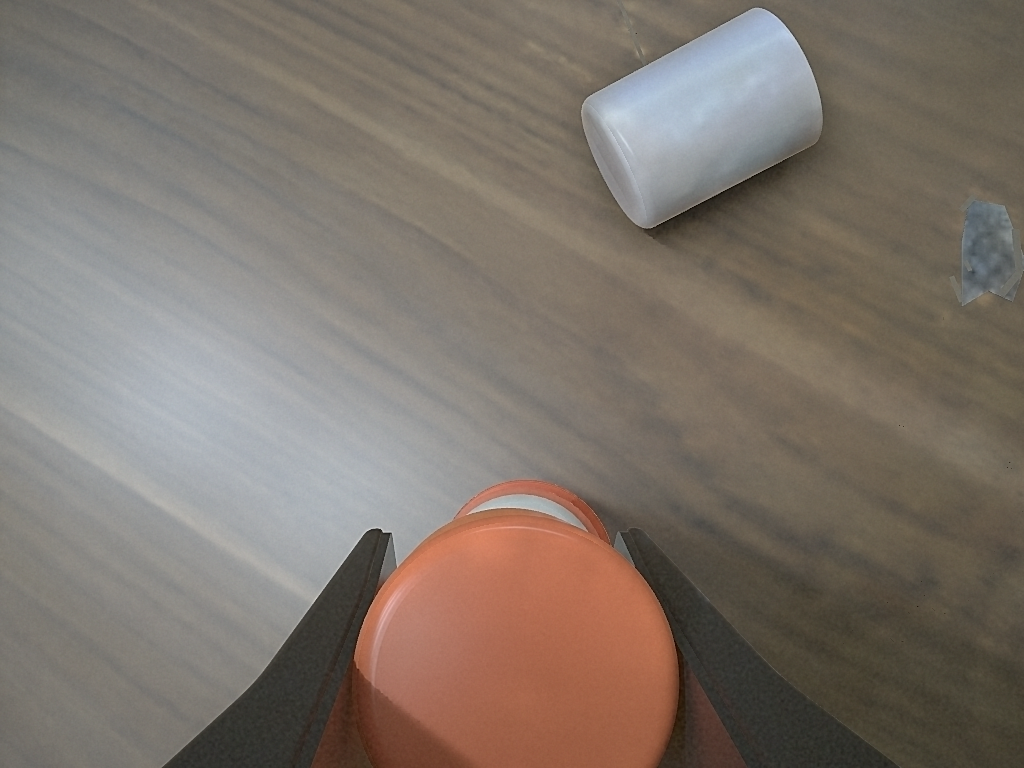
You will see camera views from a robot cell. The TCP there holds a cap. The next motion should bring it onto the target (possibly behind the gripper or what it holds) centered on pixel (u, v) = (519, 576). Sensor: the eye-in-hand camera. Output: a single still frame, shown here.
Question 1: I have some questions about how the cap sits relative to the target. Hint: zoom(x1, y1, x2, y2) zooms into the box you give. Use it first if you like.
zoom(360, 348, 780, 768)
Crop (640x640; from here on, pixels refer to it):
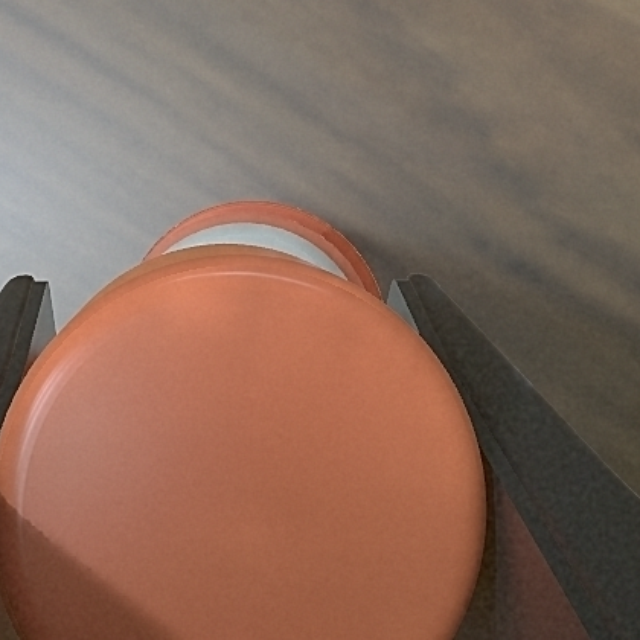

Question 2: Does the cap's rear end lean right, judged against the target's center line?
yes

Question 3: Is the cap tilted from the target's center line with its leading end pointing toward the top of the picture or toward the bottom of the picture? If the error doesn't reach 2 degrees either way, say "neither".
neither

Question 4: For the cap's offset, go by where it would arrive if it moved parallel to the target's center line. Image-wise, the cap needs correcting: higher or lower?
Higher

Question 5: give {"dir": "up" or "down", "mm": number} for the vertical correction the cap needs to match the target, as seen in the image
{"dir": "up", "mm": 3.9}

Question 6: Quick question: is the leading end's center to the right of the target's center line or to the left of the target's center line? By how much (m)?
0.0007 m right

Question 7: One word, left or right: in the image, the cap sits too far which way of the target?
right

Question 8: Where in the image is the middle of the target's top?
(242, 348)

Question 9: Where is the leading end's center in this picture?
(226, 440)

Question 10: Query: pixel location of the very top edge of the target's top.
(242, 222)

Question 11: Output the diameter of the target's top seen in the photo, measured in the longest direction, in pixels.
255

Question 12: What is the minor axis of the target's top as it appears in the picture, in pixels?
247

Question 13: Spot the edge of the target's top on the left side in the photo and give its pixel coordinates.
(118, 348)

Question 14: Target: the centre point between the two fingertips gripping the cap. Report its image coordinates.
(206, 305)

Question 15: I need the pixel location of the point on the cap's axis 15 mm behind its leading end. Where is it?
(233, 480)

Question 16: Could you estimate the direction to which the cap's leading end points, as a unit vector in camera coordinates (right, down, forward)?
[-0.03, 0.11, 0.99]

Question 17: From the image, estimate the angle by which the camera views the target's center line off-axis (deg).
6

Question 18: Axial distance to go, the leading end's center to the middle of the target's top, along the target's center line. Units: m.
Can't tell exactly when looking along the axis: roughly 0.0250 to 0.0400 m. A side view would settle it.

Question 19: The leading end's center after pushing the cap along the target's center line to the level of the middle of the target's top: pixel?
(250, 392)
